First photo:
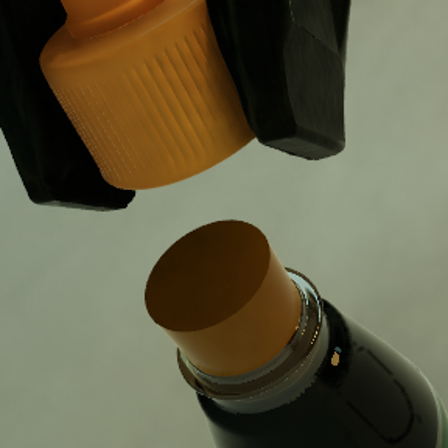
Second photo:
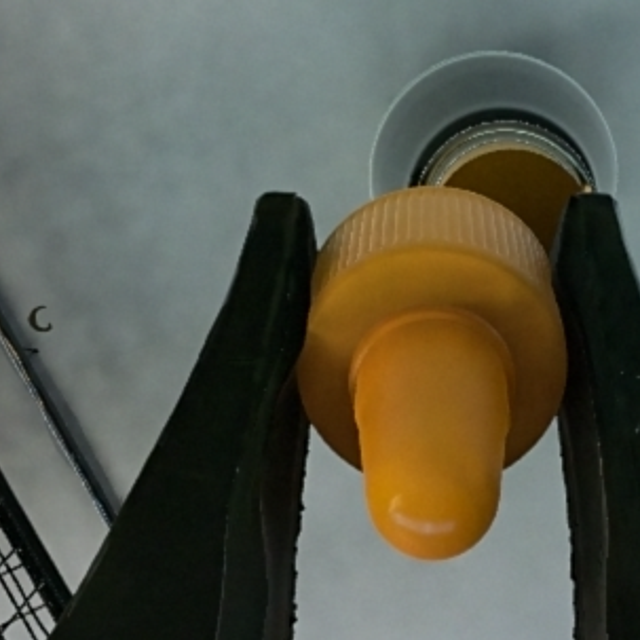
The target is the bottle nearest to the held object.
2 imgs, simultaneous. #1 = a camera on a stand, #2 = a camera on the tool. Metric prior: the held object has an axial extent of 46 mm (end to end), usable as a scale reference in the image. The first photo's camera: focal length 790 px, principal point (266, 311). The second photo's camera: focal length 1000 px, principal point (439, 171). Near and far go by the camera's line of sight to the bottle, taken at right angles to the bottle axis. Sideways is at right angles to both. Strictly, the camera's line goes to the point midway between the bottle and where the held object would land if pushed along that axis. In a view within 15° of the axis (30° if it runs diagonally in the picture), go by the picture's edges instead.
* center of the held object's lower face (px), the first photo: (193, 126)
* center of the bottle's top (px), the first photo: (206, 273)
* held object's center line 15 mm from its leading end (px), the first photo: (145, 37)
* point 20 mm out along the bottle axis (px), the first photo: (150, 199)
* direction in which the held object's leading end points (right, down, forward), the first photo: [0.40, 0.69, 0.60]
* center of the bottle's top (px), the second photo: (510, 230)
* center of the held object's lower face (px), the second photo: (431, 303)
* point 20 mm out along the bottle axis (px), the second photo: (519, 255)
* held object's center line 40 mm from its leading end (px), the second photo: (436, 486)
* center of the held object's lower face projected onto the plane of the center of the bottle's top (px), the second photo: (435, 258)
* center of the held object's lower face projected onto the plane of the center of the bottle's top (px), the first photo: (267, 243)

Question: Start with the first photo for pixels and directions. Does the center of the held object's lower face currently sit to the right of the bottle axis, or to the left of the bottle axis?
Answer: right

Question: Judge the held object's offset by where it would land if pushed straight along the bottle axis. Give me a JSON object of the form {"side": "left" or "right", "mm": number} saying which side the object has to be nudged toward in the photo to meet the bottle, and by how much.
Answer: {"side": "left", "mm": 12.2}

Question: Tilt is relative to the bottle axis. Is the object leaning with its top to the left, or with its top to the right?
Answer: Top to the right

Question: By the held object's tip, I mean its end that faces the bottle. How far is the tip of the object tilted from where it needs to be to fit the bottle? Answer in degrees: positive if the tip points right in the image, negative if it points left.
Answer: -4°

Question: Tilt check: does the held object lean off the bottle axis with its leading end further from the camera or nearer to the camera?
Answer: nearer

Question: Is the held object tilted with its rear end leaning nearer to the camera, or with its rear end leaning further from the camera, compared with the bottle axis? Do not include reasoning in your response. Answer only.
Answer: further
